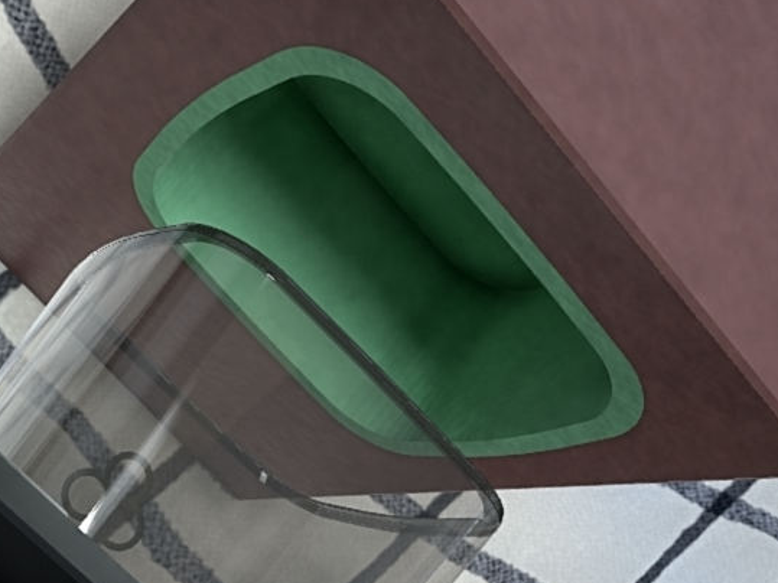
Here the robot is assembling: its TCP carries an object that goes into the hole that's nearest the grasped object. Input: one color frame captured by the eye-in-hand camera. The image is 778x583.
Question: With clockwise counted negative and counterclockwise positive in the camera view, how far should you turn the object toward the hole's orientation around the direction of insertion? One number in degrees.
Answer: +2°

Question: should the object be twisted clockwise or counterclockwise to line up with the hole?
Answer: counterclockwise

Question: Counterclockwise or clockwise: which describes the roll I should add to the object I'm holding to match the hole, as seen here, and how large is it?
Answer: Counterclockwise, 2°.

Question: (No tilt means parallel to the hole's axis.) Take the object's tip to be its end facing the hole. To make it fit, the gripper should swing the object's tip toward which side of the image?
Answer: Right

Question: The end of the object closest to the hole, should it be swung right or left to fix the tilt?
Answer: It should be swung right.

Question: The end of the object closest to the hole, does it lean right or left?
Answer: It leans left.

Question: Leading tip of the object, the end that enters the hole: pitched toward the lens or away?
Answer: Toward the lens
